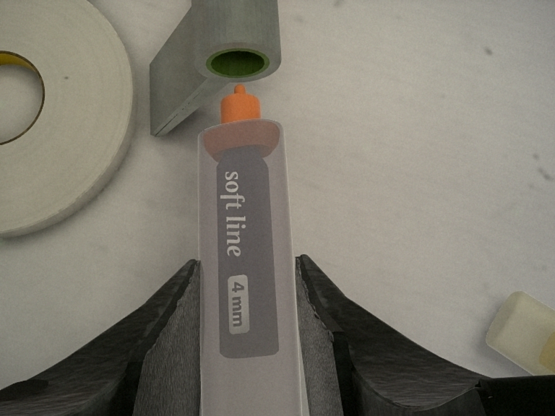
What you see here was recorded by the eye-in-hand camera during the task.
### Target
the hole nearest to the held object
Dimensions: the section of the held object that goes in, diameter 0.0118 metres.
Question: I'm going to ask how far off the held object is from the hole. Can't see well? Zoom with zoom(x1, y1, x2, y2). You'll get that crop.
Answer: zoom(90, 0, 350, 260)
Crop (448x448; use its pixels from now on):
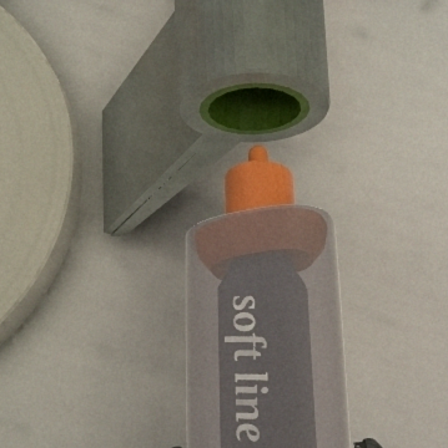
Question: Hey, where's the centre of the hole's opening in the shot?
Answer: (254, 110)
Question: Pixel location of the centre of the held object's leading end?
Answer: (257, 147)
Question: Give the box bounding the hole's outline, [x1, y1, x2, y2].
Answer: [208, 87, 300, 130]
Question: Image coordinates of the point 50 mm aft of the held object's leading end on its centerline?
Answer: (268, 419)
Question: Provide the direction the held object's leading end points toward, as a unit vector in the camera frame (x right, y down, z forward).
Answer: [-0.06, -0.92, 0.39]
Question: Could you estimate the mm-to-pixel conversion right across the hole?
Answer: 5.8
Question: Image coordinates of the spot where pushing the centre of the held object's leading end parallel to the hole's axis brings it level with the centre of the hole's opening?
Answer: (256, 111)
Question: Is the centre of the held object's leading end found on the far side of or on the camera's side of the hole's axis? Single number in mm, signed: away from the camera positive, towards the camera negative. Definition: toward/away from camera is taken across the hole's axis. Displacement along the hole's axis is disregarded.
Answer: +0.4
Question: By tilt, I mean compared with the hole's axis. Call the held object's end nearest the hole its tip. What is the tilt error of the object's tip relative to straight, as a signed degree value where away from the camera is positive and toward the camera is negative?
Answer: +11°
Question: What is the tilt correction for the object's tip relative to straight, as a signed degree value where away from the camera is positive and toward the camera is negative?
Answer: -11°
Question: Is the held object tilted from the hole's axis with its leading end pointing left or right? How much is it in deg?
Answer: Right, 1°
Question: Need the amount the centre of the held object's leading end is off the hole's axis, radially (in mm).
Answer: 0.4 mm
